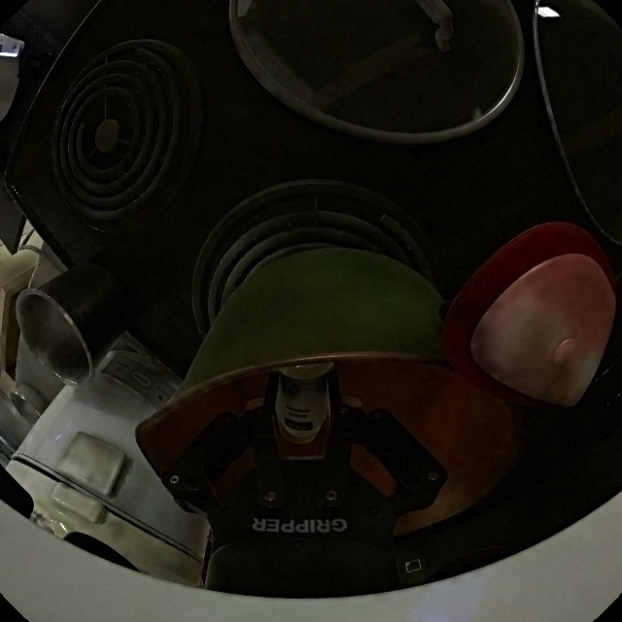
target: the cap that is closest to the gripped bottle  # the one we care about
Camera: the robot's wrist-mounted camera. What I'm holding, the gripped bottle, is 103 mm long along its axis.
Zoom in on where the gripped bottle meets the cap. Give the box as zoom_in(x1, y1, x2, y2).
zoom_in(210, 320, 380, 490)
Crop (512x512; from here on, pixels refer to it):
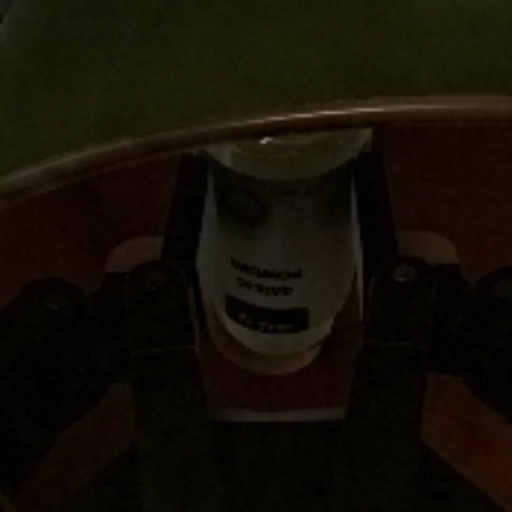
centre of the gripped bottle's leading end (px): (278, 305)
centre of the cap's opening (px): (273, 304)
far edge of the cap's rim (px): (286, 262)
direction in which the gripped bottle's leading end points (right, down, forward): [-0.03, 0.78, 0.62]
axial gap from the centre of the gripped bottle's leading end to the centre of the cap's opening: 6.6 mm
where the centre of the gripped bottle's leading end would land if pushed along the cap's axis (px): (274, 317)
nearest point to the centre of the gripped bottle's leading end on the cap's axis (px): (276, 292)

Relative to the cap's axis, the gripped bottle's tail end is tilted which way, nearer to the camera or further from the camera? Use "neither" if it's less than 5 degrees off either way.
nearer

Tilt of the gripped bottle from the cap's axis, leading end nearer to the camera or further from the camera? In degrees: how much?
further, 11 degrees

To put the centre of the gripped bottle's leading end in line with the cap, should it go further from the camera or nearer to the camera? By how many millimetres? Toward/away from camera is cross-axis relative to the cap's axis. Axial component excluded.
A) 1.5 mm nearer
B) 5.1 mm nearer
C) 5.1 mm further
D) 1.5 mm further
C

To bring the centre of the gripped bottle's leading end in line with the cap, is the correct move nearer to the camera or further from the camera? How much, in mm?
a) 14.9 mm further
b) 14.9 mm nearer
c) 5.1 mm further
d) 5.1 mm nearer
c

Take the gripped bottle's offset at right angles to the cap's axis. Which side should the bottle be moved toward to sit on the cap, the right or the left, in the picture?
left

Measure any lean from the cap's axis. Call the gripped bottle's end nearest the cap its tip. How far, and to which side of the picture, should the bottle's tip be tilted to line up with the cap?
8° to the left

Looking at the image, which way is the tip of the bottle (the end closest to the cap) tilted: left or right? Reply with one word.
right
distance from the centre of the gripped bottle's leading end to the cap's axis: 5.4 mm
